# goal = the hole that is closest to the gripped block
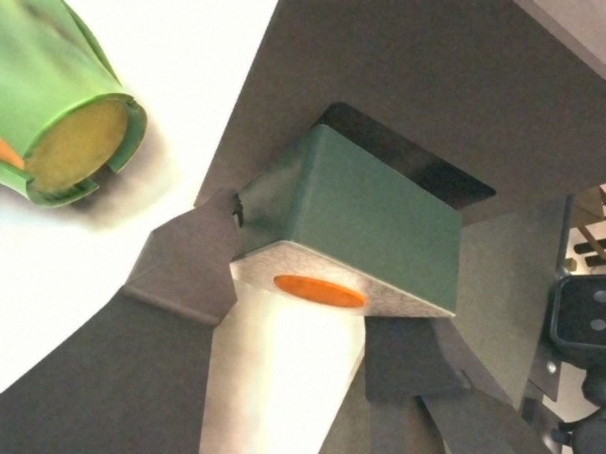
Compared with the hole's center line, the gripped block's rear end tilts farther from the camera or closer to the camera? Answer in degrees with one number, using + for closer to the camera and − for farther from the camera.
0

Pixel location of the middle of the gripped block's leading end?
(340, 198)

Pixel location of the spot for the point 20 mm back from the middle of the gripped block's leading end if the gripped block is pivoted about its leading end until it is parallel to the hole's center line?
(321, 284)

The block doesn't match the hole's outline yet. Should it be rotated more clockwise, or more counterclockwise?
It should be rotated more counterclockwise.

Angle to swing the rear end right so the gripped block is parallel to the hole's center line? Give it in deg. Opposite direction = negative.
0

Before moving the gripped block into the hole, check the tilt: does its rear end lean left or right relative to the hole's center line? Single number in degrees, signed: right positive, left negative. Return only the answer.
0

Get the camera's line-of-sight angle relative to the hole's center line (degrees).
59°

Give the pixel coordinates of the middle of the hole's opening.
(364, 189)

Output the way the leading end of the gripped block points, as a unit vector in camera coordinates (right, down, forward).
[0.24, -0.89, 0.38]

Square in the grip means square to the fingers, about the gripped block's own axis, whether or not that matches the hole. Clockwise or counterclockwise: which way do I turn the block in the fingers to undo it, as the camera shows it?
clockwise

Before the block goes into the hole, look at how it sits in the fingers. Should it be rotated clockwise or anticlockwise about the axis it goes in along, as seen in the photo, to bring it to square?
It should be rotated clockwise.

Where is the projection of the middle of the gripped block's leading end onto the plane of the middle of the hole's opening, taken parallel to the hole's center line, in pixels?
(344, 184)

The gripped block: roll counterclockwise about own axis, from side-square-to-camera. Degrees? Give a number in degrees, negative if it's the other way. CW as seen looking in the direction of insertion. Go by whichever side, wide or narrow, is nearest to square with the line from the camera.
-32

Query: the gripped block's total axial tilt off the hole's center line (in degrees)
0°
